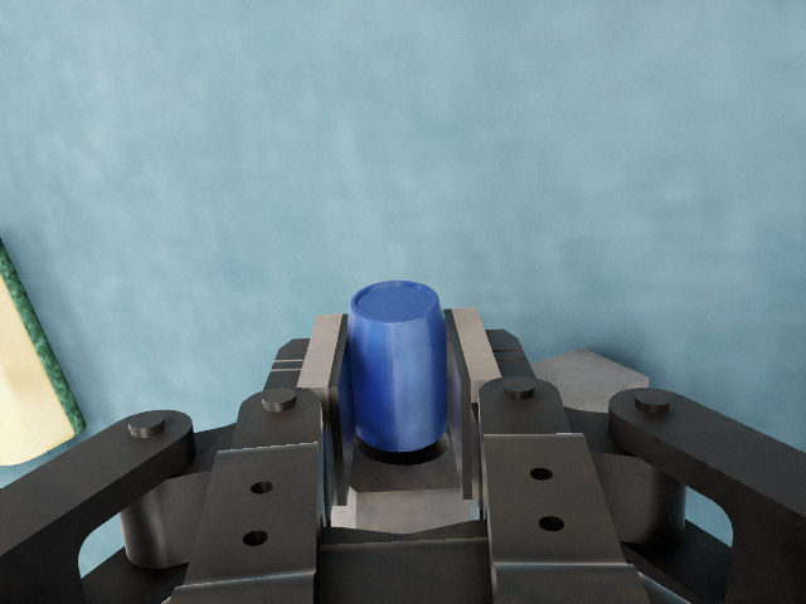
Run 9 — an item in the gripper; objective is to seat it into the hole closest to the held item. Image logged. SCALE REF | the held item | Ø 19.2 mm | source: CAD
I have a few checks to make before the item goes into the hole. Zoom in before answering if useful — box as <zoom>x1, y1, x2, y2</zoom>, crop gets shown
<zoom>210, 210, 540, 540</zoom>
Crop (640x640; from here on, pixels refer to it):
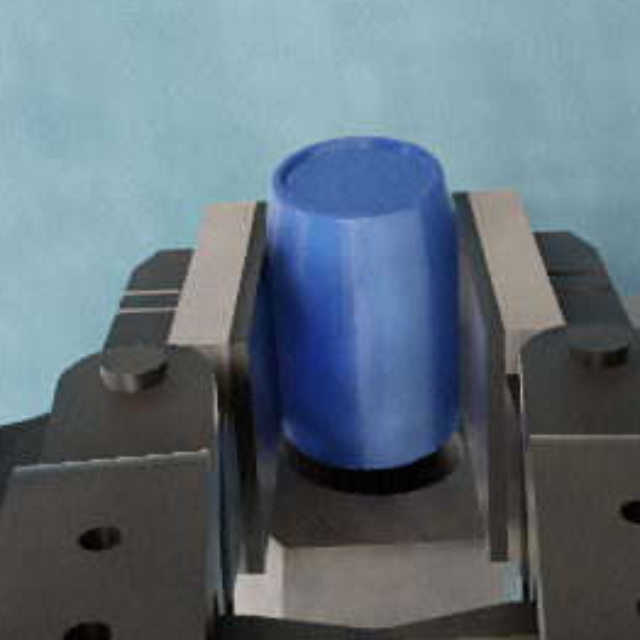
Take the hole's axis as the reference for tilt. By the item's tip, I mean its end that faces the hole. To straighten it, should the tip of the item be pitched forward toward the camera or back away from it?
The tip should be pitched forward toward the camera.
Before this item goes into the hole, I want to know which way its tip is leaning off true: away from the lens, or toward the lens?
Away from the lens
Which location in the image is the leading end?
(371, 412)
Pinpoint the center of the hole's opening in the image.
(371, 444)
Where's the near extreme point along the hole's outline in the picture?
(369, 495)
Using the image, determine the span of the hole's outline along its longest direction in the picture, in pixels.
184
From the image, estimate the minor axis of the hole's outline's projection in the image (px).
95
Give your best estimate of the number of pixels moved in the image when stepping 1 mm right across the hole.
9.3
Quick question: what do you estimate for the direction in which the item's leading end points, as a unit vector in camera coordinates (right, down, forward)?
[0.05, 0.87, 0.48]
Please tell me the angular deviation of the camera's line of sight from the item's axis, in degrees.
52.2
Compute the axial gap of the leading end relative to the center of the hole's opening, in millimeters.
4.0
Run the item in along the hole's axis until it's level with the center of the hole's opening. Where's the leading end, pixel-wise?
(370, 445)
